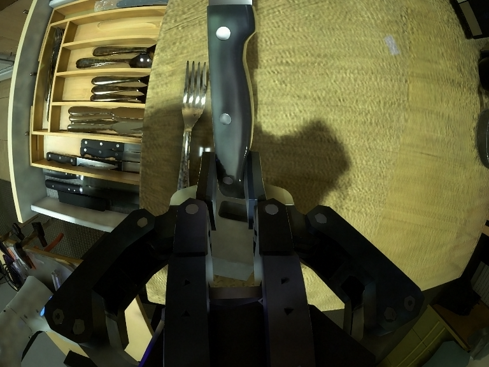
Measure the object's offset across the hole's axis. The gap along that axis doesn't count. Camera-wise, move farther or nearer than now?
Farther

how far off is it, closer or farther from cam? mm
closer, 2.8 mm

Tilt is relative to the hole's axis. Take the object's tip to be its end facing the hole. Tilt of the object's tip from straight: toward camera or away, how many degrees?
Toward, 4°

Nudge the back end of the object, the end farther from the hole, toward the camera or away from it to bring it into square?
Toward the camera

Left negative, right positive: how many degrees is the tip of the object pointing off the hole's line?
8°

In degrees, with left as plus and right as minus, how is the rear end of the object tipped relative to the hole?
+8°

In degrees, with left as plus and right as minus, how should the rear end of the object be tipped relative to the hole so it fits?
-8°

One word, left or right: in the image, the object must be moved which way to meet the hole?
right

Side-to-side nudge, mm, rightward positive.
2.4 mm

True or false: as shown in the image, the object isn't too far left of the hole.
False
